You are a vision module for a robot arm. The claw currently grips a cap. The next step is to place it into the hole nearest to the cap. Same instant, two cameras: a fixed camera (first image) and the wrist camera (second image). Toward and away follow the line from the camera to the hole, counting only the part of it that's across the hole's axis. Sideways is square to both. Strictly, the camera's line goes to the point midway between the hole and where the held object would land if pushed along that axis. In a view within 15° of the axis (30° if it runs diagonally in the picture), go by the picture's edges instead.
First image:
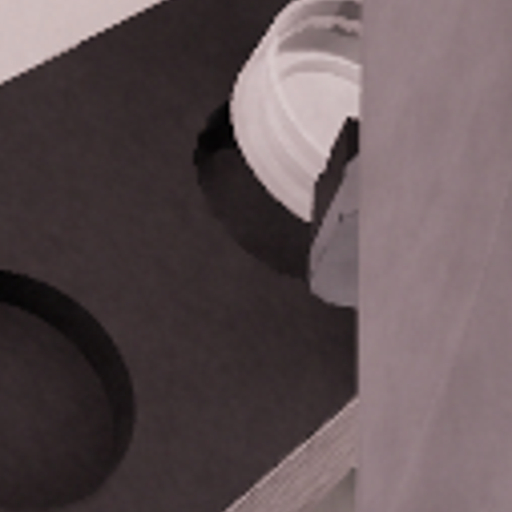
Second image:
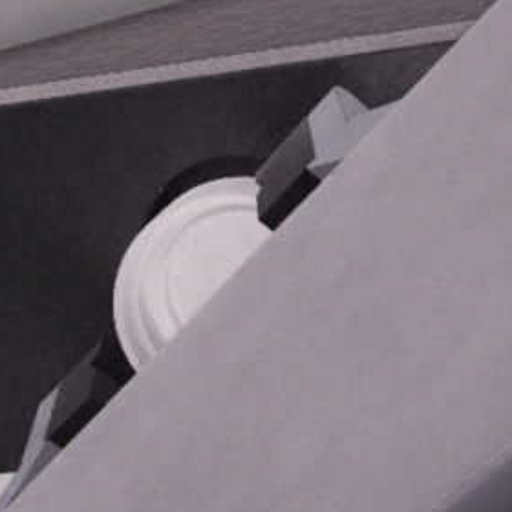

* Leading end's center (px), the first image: [332, 143]
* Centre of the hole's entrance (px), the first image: [299, 186]
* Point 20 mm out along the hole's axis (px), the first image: [369, 100]
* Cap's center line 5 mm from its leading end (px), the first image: [351, 121]
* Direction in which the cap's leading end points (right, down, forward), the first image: [-0.41, 0.46, 0.79]
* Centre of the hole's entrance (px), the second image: [242, 259]
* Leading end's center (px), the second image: [247, 285]
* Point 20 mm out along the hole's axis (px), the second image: [220, 308]
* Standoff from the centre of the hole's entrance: 13 mm
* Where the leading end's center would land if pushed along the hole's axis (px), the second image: [259, 255]
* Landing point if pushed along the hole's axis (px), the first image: [289, 195]
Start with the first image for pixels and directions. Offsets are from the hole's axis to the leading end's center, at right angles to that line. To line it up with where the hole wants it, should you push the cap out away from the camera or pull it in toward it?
Push out
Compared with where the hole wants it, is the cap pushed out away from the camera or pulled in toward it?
Pulled in
